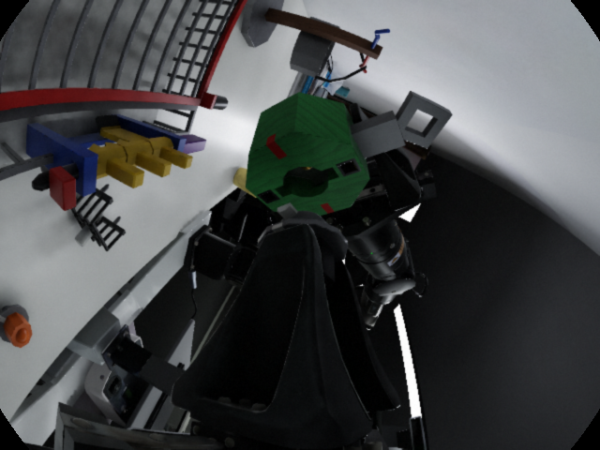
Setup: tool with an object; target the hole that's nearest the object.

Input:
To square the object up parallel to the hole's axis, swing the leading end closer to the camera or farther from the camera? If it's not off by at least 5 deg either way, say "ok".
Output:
Closer
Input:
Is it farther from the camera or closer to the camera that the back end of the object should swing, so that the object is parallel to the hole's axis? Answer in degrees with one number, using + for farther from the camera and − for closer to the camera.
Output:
8
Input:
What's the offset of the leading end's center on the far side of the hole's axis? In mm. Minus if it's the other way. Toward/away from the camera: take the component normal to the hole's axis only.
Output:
0
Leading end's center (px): (303, 225)
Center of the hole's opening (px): (305, 182)
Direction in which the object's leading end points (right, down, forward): [0.04, -0.77, 0.63]
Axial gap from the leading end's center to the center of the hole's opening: 27 mm
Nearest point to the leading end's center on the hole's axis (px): (304, 224)
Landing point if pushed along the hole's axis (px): (305, 183)
